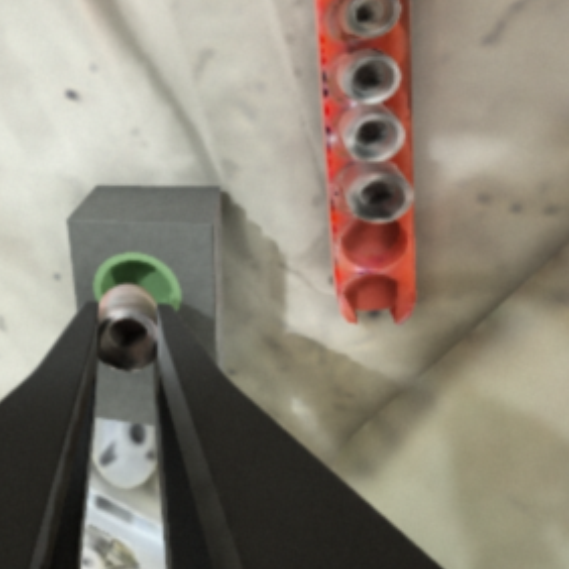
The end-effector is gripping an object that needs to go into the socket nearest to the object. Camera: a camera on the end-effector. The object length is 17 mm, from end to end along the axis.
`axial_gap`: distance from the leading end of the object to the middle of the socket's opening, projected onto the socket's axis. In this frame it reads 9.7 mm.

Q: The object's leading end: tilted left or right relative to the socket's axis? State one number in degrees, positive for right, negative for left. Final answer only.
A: -8
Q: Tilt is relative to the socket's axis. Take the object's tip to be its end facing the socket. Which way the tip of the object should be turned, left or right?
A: It should be turned to the right.
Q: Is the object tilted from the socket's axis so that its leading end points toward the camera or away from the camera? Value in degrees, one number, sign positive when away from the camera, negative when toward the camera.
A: 17
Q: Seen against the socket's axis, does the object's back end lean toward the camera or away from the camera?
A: toward
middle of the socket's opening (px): [136, 291]
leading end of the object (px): [127, 312]
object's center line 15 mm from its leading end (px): [128, 337]
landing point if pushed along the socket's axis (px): [136, 291]
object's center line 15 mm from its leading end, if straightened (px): [111, 352]
